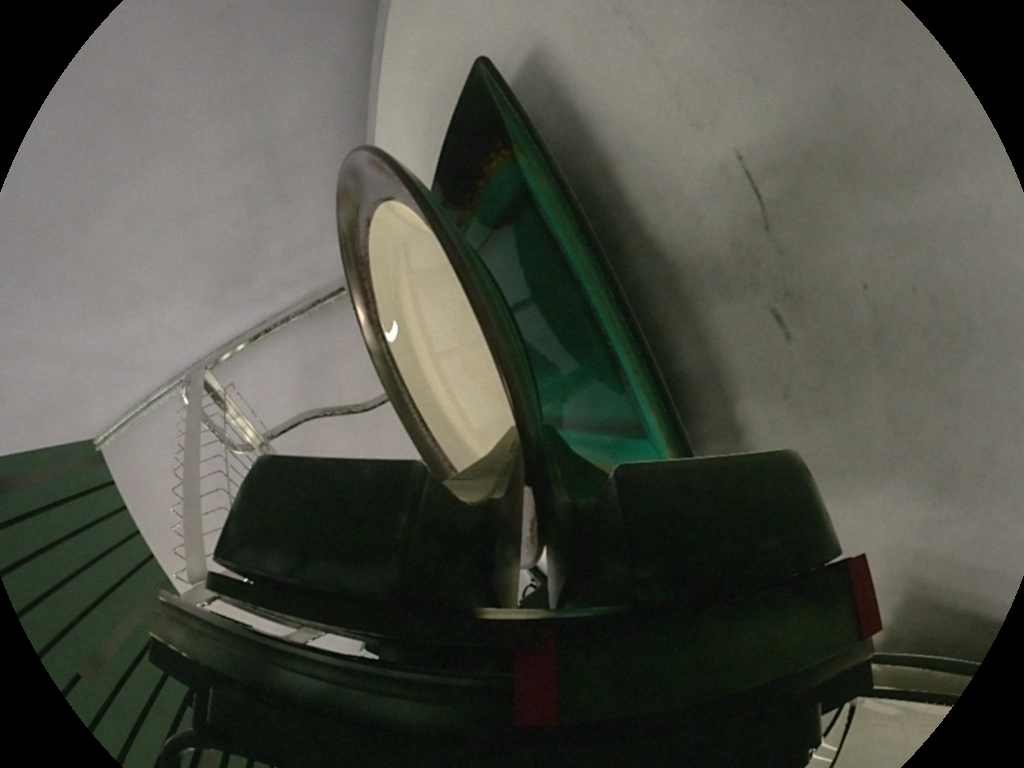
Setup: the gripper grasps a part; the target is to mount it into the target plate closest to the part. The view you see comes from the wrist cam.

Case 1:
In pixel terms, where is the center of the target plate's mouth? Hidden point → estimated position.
(519, 354)
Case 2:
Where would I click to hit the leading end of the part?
(458, 352)
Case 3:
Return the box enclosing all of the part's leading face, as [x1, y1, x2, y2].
[403, 217, 543, 472]
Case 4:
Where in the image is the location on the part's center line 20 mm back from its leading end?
(425, 366)
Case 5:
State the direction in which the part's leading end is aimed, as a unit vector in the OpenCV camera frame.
[0.82, -0.40, 0.42]
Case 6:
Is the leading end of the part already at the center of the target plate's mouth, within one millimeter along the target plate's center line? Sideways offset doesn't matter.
No
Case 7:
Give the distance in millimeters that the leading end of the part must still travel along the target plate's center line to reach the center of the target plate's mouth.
29 mm
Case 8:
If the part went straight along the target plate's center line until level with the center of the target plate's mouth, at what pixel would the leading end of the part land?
(502, 330)
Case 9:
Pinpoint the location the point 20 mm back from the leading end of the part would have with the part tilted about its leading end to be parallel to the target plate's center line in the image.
(425, 368)
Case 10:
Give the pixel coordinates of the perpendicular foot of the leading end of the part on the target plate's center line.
(474, 377)
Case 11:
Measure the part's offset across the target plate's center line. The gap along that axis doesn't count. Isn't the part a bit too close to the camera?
No
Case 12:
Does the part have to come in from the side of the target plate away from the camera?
Yes
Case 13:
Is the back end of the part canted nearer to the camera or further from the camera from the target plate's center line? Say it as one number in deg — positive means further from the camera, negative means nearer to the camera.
-6
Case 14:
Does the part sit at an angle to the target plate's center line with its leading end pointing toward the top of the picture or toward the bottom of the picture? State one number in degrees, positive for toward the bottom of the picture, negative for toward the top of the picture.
3
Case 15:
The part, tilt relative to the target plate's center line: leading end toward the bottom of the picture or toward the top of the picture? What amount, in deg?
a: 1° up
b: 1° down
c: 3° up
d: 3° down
d
